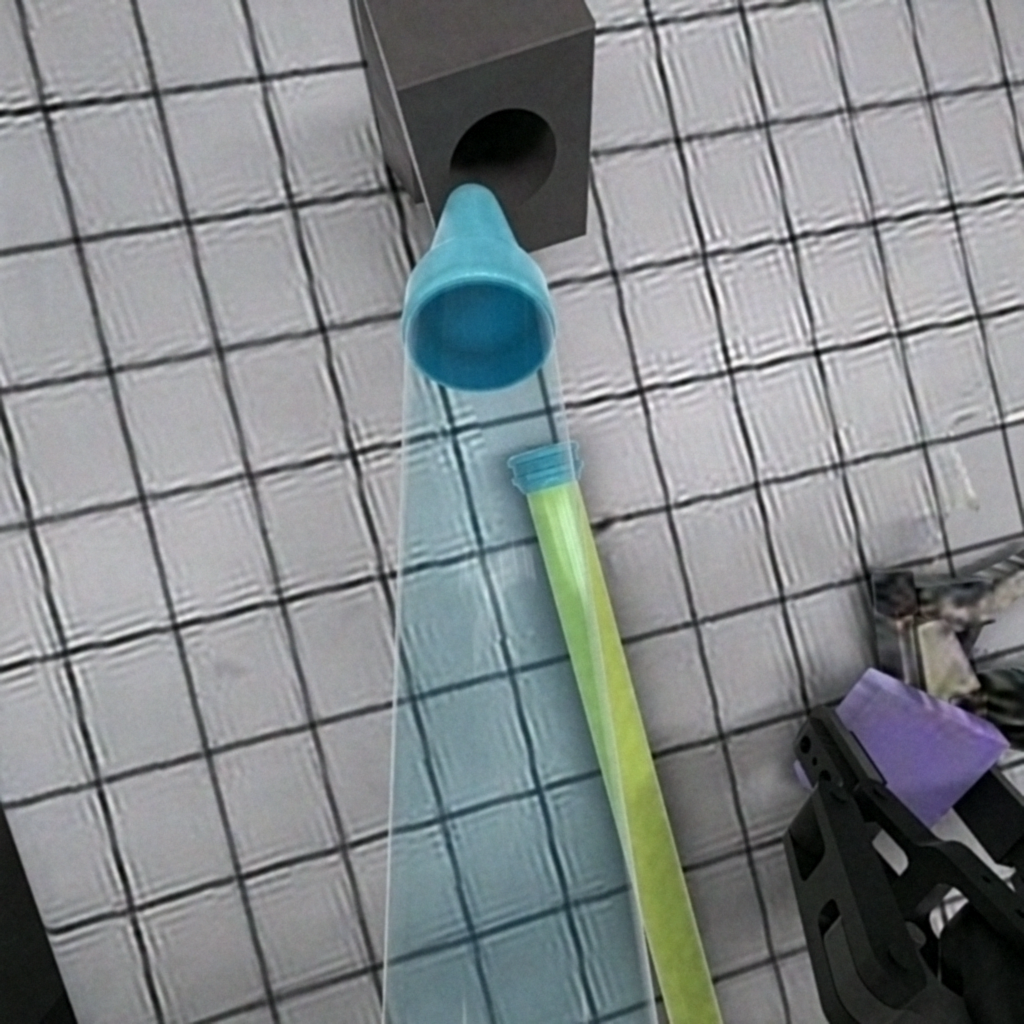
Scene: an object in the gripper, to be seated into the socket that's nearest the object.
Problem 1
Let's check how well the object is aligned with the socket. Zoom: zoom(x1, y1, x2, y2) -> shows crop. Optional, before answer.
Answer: zoom(290, 10, 820, 540)
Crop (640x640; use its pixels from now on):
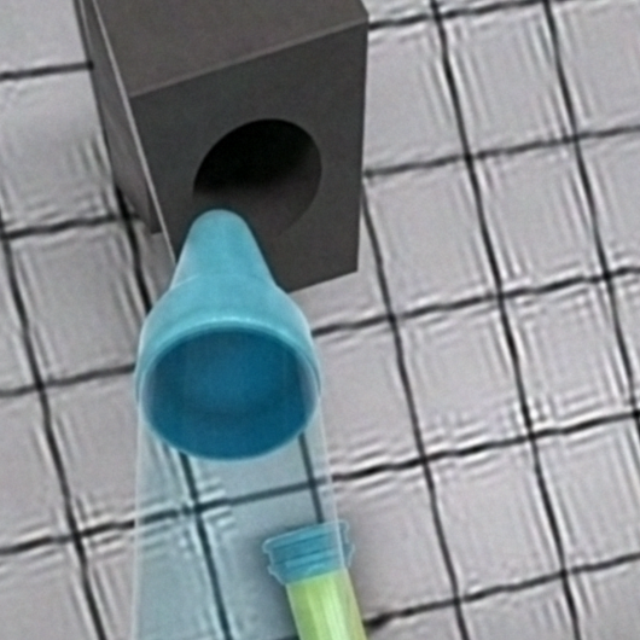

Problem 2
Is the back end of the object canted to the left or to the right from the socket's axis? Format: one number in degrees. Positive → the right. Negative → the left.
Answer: -9

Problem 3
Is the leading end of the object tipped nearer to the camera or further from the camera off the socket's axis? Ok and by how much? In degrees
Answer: Further, 14°

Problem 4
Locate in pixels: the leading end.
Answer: [219, 238]

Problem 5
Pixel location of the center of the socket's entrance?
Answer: [257, 187]

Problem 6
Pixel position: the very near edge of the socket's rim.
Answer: [238, 126]

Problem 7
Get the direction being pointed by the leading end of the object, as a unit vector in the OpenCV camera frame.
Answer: [-0.07, -0.87, 0.49]

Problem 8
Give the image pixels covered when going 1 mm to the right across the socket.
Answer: 5.0

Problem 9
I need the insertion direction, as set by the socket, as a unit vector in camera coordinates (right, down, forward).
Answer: [-0.29, -0.91, 0.30]

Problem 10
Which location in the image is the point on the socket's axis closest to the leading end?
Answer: [269, 218]

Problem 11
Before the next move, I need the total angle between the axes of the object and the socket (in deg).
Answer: 17°
